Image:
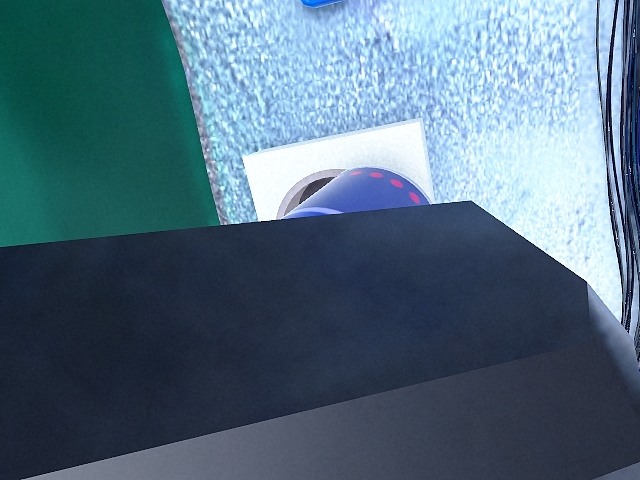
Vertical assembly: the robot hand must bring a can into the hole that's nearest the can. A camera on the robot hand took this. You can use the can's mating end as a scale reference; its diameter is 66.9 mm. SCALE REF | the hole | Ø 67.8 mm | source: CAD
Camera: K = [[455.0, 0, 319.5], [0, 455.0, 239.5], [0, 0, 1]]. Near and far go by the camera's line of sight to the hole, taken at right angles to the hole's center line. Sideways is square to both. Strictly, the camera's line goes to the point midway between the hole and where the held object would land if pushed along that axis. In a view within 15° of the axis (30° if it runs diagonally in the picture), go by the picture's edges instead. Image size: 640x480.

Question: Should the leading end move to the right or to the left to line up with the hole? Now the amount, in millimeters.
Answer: Left, 15.1 mm

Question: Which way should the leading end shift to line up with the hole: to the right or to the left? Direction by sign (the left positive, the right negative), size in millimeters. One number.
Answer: 15.1

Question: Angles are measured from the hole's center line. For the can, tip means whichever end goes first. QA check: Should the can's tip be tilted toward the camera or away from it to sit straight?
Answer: The tip should be tilted 14° away from the camera.

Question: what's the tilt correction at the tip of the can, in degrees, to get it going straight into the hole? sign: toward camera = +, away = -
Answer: -14°

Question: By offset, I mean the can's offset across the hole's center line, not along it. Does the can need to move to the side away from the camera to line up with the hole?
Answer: Yes

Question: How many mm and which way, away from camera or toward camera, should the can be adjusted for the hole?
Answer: 20.5 mm away from the camera.
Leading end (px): [376, 227]
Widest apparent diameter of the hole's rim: 121 px
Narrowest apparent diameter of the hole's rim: 111 px
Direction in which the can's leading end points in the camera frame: [0.46, -0.43, 0.78]
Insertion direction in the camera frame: [0.25, -0.32, 0.91]
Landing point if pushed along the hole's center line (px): [380, 220]
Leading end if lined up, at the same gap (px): [333, 244]
